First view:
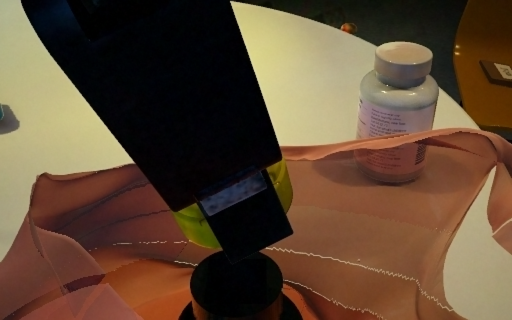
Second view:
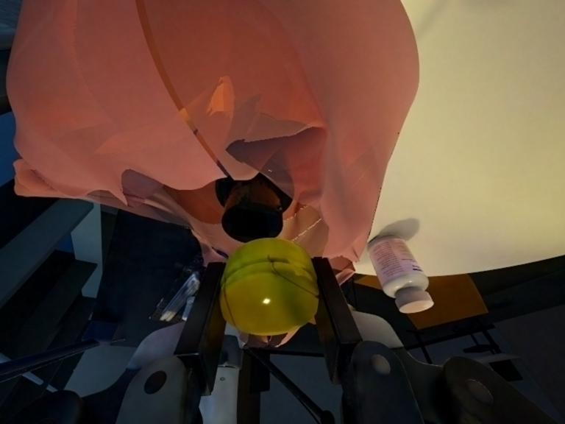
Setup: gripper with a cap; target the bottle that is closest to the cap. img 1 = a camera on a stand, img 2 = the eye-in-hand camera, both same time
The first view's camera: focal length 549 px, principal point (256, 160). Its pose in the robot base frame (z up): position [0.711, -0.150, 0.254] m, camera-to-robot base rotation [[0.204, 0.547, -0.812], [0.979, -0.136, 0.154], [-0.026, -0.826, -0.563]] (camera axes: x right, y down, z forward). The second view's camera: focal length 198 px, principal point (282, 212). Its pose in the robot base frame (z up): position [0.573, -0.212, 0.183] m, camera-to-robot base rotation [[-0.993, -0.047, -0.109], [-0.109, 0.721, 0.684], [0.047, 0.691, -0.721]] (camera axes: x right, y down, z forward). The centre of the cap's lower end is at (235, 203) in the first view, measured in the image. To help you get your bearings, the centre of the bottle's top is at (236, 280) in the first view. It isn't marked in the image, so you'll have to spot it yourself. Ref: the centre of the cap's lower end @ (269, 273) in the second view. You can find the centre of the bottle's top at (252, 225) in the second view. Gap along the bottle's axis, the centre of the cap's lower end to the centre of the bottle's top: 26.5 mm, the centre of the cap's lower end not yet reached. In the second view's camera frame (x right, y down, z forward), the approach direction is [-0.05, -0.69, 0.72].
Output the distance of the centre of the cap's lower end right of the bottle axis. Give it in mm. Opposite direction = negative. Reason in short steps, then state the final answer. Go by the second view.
Leading end at (269, 273), bottle at (252, 225)
Gap along the axis ≈ 26.5 mm
Pushed straight on, it lands at (269, 229)
Its miss has a component of 17.2 px right
Scale that way ≈ 1.85 px/mm
Offset = 17.2 / 1.85 = 9.3 mm
Answer: +9.3
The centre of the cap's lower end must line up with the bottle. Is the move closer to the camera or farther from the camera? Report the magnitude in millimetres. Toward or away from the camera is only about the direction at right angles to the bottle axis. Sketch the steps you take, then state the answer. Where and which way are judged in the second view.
The second view: leading end at (269, 273), bottle at (252, 225)
The first view: leading end at (235, 203), bottle at (236, 280)
Let g be the gap along the axis, d the offset away from the second view's camera, and s the offset to the right in the second view
s ≈ 9.3 mm
In the second view it looks 21.0 mm out along the axis: 0.74 g + 0.67 d - 0.04 s = 21.0
In the first view it looks 1.3 mm across the axis (right is positive): 0.99 d - 0.14 s = 1.3
Solving: g = 26.5 mm, d = 2.6 mm
Answer: Closer, 2.6 mm
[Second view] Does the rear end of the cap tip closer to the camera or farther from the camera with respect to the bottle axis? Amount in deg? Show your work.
If it were straight, the cap would be seen about 61° from end-on
It's seen about 46° from end-on
Its rear end leans 61 - 46 = 15° closer to the camera, so its leading end points farther from the camera
Answer: Closer, 15°
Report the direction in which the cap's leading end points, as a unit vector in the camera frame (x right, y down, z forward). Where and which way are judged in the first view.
[0.27, 0.76, 0.59]
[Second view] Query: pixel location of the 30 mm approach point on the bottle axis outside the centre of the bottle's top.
(248, 277)
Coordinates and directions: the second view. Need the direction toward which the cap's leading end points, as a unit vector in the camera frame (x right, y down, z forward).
[-0.06, -0.49, 0.87]
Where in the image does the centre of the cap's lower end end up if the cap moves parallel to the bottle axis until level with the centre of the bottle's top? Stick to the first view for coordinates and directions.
(238, 260)
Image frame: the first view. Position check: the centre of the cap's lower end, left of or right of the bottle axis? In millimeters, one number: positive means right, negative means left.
+1.3
